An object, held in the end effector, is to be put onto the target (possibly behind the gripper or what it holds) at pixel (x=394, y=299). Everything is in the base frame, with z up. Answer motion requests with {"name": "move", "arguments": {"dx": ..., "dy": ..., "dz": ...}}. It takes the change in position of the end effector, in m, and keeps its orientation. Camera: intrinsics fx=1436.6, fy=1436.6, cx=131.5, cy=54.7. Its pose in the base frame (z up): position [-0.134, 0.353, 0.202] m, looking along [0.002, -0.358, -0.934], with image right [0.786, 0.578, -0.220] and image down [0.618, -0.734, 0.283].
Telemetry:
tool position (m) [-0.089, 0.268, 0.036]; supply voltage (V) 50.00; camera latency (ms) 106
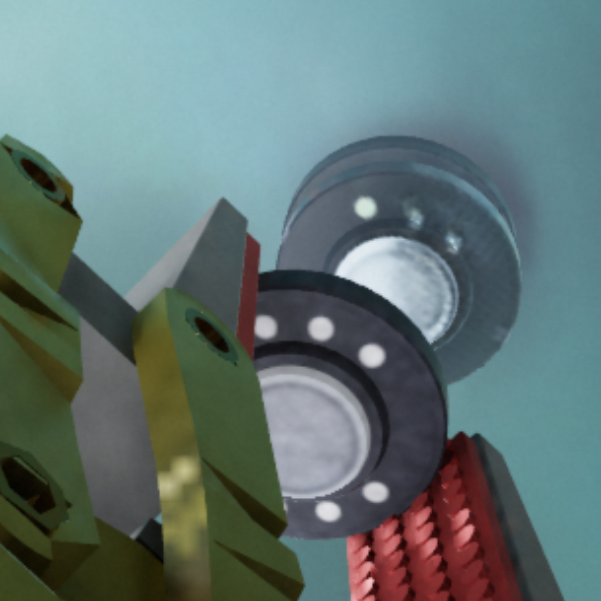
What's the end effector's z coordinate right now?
0.036

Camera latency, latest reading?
106 ms

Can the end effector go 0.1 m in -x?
{"name": "move", "arguments": {"dx": -0.100, "dy": 0.000, "dz": 0.000}}
